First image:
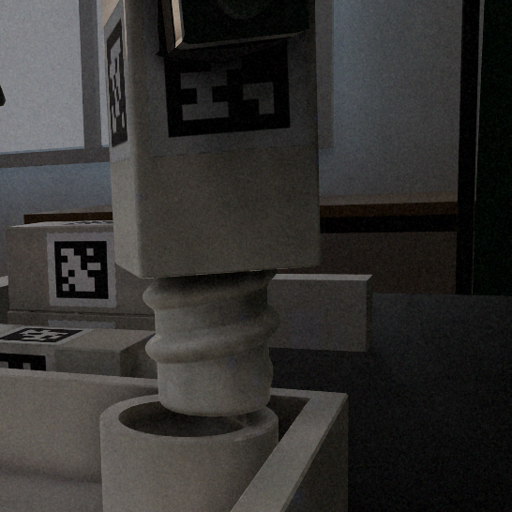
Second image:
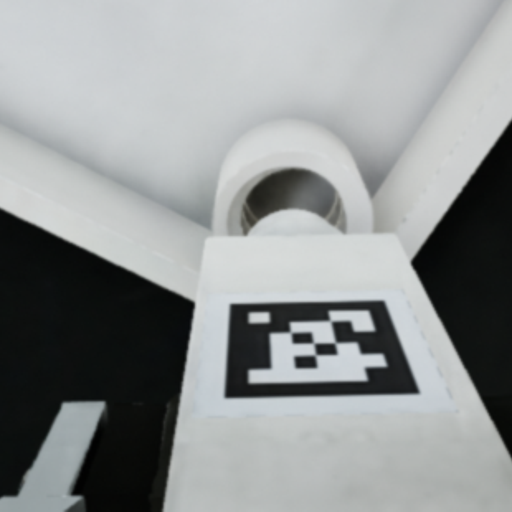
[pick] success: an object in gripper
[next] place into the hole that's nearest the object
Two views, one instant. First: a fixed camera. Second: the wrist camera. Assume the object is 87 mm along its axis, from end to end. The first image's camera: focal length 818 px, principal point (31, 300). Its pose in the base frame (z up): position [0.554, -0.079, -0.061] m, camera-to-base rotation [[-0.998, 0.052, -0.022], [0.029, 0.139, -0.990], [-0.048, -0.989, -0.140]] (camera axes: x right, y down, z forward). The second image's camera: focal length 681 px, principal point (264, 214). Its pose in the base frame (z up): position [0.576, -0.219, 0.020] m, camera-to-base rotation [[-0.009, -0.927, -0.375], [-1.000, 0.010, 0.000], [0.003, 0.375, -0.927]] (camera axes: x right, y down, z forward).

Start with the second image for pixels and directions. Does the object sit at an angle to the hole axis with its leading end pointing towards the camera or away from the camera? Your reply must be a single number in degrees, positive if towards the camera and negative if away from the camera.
-1

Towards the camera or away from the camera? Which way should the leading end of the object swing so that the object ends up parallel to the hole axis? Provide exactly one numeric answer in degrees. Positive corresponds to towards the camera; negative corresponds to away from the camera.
1

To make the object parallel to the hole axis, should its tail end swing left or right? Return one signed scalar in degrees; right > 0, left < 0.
-1

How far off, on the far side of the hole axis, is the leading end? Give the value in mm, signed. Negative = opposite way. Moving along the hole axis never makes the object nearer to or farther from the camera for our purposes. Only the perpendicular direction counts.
6

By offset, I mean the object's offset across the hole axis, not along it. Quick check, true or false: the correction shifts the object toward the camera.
True
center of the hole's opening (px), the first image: (183, 416)
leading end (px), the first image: (214, 403)
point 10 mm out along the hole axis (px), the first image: (181, 363)
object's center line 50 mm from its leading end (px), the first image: (203, 128)
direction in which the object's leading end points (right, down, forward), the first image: [0.07, 0.99, 0.12]
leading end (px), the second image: (291, 254)
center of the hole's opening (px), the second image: (288, 223)
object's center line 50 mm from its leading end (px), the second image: (313, 411)
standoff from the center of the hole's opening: 2 mm
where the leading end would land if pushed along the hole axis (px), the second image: (291, 249)
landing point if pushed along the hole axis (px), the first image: (214, 413)
